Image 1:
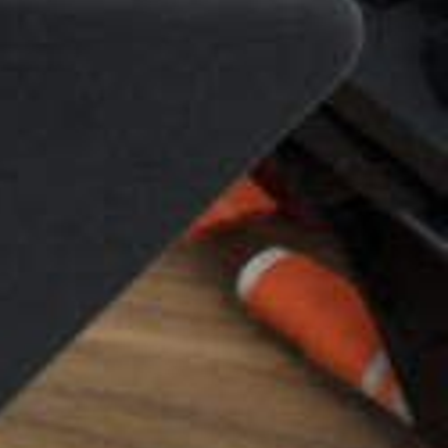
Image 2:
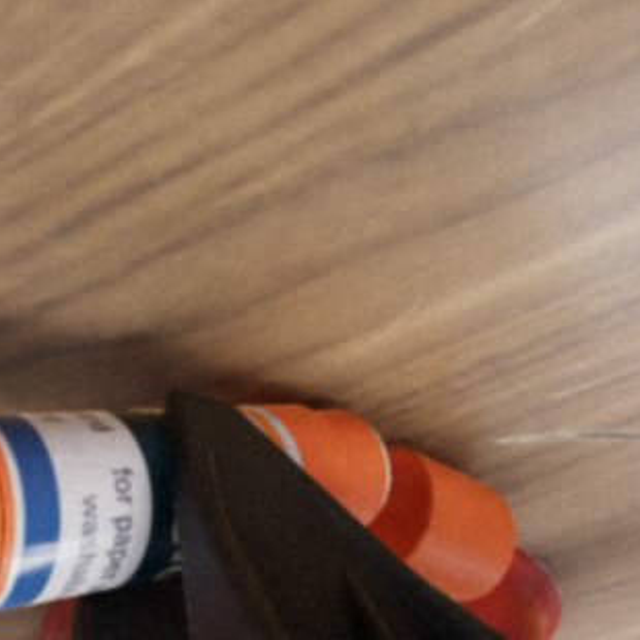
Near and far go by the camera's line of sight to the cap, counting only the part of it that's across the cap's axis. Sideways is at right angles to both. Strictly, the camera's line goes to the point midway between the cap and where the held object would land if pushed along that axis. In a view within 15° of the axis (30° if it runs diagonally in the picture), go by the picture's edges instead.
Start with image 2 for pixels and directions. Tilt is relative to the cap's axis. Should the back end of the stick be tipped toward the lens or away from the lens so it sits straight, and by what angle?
Away from the lens, 13°
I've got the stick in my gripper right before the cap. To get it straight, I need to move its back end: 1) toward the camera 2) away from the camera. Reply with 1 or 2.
2
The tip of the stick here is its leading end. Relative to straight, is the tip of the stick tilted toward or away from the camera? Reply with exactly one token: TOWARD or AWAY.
AWAY
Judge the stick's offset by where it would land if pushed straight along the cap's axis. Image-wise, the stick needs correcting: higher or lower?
Lower
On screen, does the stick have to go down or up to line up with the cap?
Down
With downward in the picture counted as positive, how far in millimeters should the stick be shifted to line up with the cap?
+4.5 mm
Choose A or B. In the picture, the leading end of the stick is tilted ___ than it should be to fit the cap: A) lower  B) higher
B
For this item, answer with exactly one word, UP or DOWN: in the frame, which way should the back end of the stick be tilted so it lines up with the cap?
UP
